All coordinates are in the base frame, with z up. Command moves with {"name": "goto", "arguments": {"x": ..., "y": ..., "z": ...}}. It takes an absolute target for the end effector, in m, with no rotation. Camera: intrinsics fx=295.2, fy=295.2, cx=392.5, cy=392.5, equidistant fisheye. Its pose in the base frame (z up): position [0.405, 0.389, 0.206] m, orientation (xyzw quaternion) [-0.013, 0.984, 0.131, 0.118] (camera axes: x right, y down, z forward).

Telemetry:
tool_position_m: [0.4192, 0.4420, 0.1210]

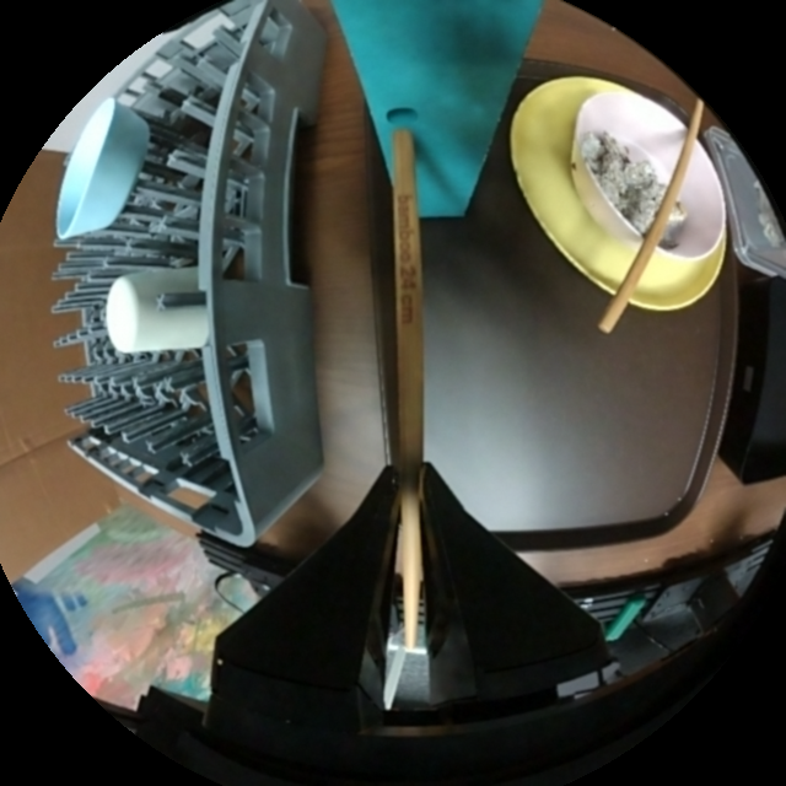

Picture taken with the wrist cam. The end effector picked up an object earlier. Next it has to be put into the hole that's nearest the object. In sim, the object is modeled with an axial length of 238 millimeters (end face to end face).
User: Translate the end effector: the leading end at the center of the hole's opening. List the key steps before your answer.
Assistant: Now at [0.4192, 0.4420, 0.1210]
Move by [-0.0017, -0.0014, 0.0083]
x: 0.4192 - 0.0017 = 0.4175
y: 0.4420 - 0.0014 = 0.4406
z: 0.1210 + 0.0083 = 0.1293
Final answer: {"name": "goto", "arguments": {"x": 0.4175, "y": 0.4406, "z": 0.1293}}

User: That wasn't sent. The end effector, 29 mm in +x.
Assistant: {"name": "goto", "arguments": {"x": 0.4482, "y": 0.4420, "z": 0.1210}}
